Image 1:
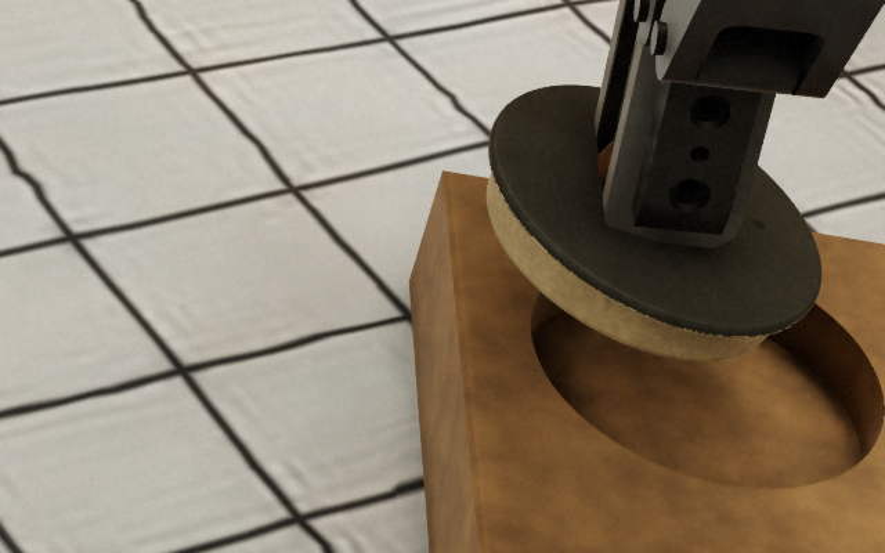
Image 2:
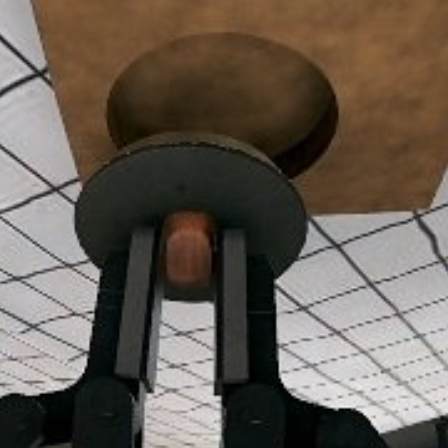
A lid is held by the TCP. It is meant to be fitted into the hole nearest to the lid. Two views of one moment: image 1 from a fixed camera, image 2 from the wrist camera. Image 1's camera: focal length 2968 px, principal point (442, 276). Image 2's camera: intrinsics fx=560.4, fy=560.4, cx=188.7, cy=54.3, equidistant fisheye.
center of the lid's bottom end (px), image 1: (629, 252)
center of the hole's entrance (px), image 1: (708, 362)
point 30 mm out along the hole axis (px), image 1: (763, 221)
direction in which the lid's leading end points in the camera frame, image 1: [-0.40, 0.73, 0.56]
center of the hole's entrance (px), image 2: (221, 126)
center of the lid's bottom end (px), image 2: (191, 206)
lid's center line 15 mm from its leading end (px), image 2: (189, 248)
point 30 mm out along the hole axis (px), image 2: (221, 221)
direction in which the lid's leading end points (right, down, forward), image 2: [0.04, -0.49, 0.87]
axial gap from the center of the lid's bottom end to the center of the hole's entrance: 13.8 mm
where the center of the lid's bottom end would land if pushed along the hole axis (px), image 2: (193, 166)
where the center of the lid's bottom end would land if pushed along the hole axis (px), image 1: (607, 316)
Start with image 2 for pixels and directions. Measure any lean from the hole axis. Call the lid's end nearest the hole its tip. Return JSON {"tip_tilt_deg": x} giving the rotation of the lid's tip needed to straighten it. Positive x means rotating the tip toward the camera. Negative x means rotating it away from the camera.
{"tip_tilt_deg": 10}
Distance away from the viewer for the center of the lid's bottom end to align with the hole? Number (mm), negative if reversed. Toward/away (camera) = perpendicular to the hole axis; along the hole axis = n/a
-17.2
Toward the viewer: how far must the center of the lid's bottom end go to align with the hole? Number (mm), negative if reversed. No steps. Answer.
17.2
